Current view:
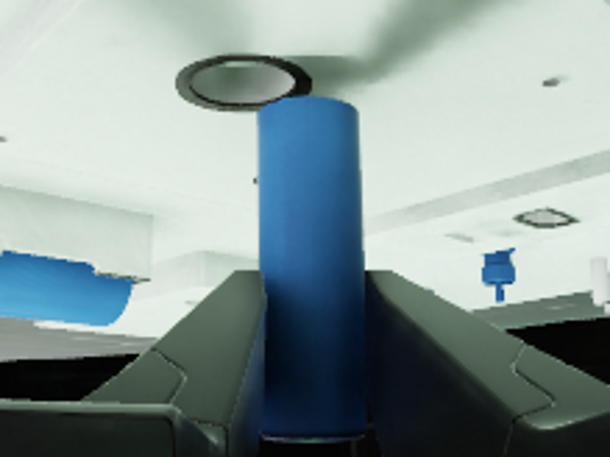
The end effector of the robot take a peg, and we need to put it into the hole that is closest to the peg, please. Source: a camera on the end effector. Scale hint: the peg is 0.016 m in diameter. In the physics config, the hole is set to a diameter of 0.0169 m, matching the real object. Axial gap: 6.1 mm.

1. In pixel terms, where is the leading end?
(307, 112)
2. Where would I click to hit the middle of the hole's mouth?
(242, 86)
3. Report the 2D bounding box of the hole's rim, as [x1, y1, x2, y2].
[189, 61, 294, 107]
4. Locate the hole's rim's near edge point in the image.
(239, 61)
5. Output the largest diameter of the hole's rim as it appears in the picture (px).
106 px
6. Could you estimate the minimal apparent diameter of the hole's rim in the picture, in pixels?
45 px
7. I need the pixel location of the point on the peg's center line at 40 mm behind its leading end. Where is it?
(312, 373)
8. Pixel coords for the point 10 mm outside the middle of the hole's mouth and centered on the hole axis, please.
(242, 143)
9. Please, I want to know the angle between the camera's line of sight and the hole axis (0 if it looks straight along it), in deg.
64.3 degrees
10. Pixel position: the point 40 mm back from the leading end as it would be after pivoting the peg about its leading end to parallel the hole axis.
(314, 373)
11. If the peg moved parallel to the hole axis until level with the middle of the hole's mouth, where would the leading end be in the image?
(306, 77)
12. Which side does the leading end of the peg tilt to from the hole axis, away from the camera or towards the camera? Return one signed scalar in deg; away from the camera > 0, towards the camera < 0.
-4.8
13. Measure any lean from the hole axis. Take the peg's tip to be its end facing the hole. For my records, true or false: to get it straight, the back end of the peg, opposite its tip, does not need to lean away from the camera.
True
